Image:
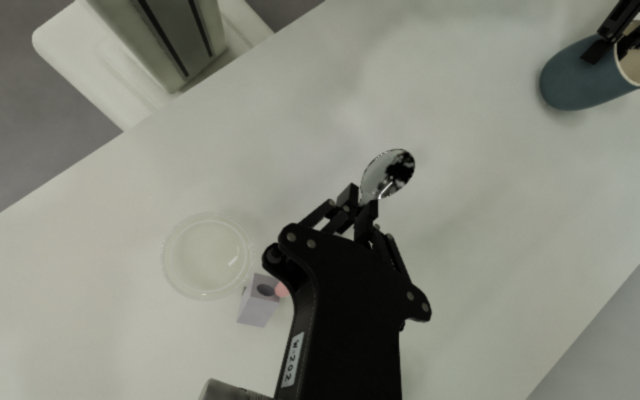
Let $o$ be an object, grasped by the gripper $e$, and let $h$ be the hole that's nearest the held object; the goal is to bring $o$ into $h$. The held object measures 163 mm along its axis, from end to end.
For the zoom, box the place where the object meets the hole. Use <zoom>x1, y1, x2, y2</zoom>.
<zoom>220, 240, 320, 340</zoom>
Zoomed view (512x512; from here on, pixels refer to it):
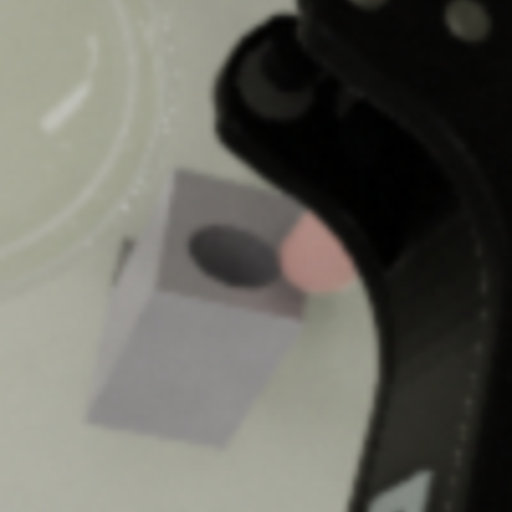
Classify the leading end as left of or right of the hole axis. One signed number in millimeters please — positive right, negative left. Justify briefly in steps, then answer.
Leading end at [303, 277], hole at [235, 257]
Gap along the axis ≈ 1.7 mm
Pushed straight in, it lands at [299, 283]
Its miss has a component of 69.3 px right
Scale that way ≈ 5.77 px/mm
Offset = 69.3 / 5.77 = 12.0 mm
=> 12.0
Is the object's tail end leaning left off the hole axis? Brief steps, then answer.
Leading end at [303, 277]
10 mm back along its center line: [330, 249]
If it were straight, that would be at [324, 243]
The difference has a component of 7.8 px right
At about 5.9 px/mm, that's 7.8 / 5.9 = 1.3 mm
Its tail end leans asin(1.3 / 10) = 7° that way, so its leading end points left
=> No
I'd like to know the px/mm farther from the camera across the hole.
4.8
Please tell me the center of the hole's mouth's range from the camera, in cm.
24.9 cm
